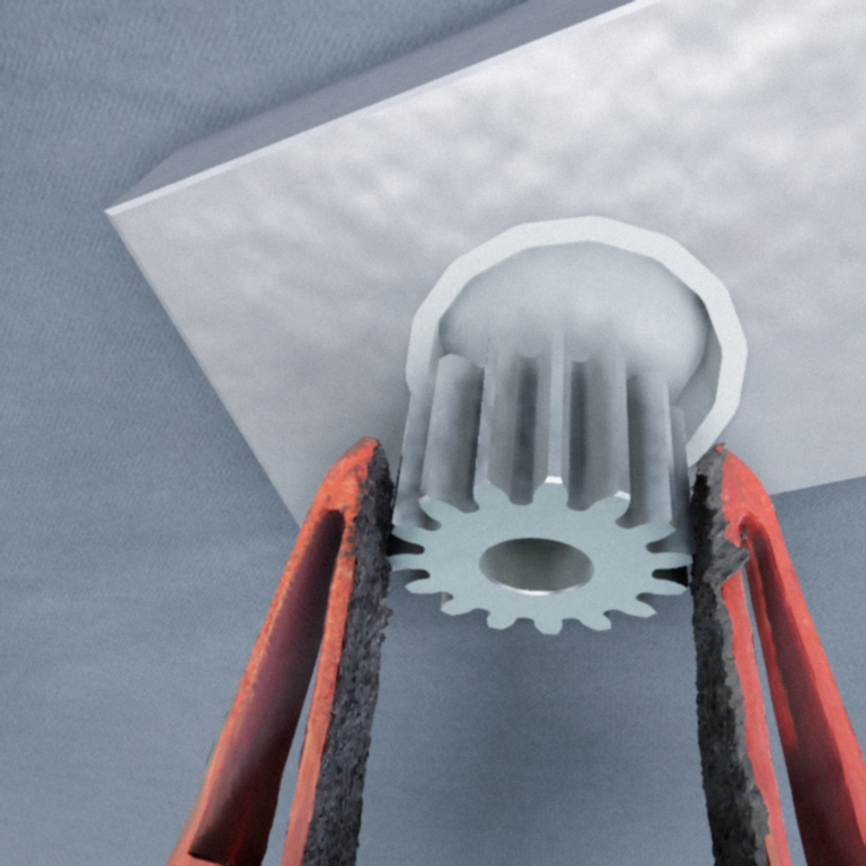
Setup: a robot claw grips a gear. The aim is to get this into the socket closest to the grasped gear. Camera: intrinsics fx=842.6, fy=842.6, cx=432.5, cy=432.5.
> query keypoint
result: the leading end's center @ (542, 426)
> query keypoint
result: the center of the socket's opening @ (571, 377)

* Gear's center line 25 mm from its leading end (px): (536, 566)
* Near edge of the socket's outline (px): (574, 240)
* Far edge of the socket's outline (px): (568, 489)
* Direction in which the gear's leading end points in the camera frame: [0.11, -0.78, 0.61]
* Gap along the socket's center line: 12.4 mm
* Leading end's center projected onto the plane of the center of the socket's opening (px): (543, 384)
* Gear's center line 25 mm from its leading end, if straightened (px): (538, 533)

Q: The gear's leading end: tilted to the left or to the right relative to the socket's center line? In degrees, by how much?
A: Right, 1°

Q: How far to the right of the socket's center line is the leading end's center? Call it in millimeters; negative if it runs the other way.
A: -4.6

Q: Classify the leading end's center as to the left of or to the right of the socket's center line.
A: Left

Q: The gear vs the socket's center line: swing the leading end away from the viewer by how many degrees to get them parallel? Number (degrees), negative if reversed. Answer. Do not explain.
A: 16

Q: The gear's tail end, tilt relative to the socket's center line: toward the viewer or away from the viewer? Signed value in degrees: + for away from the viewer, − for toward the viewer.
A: 16

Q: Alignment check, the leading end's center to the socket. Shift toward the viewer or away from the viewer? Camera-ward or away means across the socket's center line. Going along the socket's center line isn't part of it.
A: Toward
